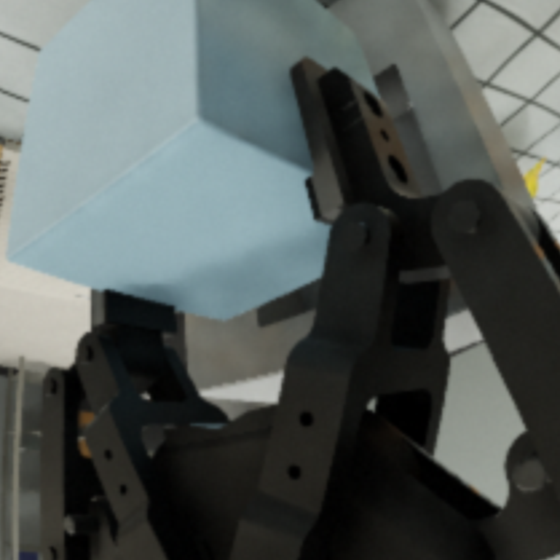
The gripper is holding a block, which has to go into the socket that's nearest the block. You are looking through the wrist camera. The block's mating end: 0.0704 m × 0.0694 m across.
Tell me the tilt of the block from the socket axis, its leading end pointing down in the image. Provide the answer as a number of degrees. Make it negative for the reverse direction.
-3

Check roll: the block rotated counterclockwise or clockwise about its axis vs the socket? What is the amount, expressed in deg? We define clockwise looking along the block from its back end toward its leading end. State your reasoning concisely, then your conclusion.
Across its leading end, its midline runs from [214, 224] to [389, 116]
Matched to the socket, that would run from [214, 222] to [390, 119]
So it's rolled about 2° counterclockwise
Answer: counterclockwise, 2 deg

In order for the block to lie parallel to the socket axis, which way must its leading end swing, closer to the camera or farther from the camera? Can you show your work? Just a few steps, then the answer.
Leading end at [294, 177]
50 mm back along its center line: [163, 112]
If it were straight, that would be at [171, 105]
The difference has a component of 3.8 px farther from the camera
At about 2.17 px/mm, that's 3.8 / 2.17 = 1.8 mm
Its back end leans asin(1.8 / 50) = 2° that way, so its leading end points closer to the camera
Answer: farther
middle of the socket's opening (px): [331, 195]
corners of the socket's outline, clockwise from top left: [239, 155], [395, 62], [462, 246], [258, 328]
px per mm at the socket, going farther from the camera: 2.4
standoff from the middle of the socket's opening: 19.6 mm
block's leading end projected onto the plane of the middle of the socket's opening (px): [330, 197]
